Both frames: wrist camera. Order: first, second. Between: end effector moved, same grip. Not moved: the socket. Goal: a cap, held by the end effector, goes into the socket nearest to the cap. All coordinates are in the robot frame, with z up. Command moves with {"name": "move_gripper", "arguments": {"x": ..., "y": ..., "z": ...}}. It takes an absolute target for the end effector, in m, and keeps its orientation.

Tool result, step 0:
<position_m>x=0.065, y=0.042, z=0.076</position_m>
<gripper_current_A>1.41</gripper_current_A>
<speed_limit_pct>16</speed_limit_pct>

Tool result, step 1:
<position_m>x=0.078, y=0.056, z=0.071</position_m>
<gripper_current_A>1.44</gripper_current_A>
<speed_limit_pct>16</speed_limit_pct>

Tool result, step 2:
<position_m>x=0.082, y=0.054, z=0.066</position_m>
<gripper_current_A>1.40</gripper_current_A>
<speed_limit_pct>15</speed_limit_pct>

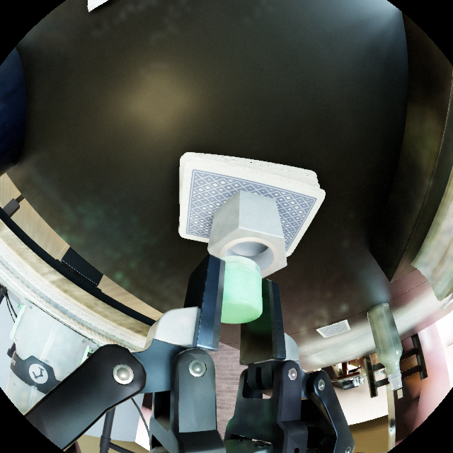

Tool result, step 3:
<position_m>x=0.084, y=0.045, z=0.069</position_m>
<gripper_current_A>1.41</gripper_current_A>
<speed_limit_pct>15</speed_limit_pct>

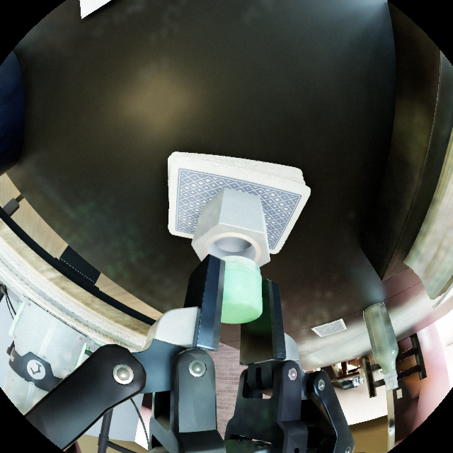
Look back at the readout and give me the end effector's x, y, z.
x=0.084, y=0.045, z=0.069

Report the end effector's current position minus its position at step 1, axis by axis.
x=0.006, y=-0.011, z=-0.002
